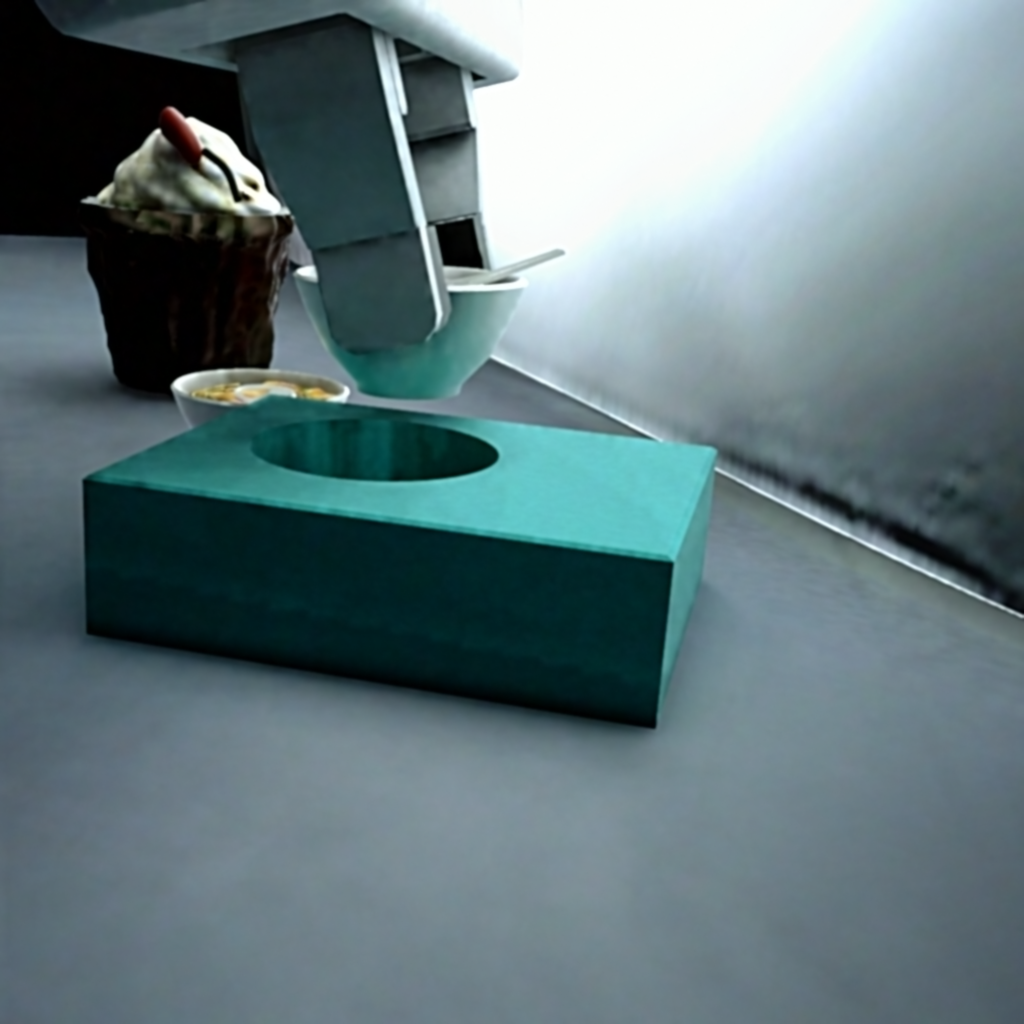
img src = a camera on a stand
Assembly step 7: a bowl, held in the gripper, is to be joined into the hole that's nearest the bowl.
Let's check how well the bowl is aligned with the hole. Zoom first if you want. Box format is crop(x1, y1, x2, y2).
crop(170, 150, 640, 620)
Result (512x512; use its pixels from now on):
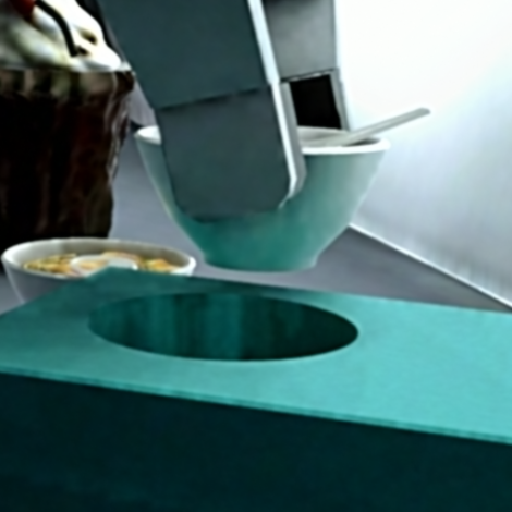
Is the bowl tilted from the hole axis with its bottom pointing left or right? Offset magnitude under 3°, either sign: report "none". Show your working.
Bottom at (259, 262)
10 mm back along its center line: (260, 204)
If it were straight, that would be at (262, 205)
The difference has a component of 1.4 px left
At about 5.82 px/mm, that's 1.4 / 5.82 = 0.2 mm
Its back end leans asin(0.2 / 10) = 1° that way, so its bottom points right
=> none
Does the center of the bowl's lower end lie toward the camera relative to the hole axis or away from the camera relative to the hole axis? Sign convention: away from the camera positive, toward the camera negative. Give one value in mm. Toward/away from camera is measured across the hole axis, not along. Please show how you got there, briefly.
Bottom at (259, 262), hole at (223, 324)
Gap along the axis ≈ 4.5 mm
Pushed straight in, it lands at (258, 287)
Its miss has a component of 38.6 px away from the camera
Scale that way ≈ 1.41 px/mm
Offset = 38.6 / 1.41 = 27.4 mm
=> 27.4
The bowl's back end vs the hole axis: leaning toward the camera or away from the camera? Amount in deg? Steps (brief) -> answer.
Bottom at (259, 262)
10 mm back along its center line: (260, 204)
If it were straight, that would be at (262, 205)
The difference has a component of 0.2 px away from the camera
At about 0.96 px/mm, that's 0.2 / 0.96 = 0.2 mm
Its back end leans asin(0.2 / 10) = 1° that way, so its bottom points toward the camera
=> 1° away
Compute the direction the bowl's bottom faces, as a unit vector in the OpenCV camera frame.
[-0.04, 0.96, 0.27]
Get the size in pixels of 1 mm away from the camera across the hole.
1.6
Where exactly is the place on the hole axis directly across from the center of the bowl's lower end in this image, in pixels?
(225, 296)
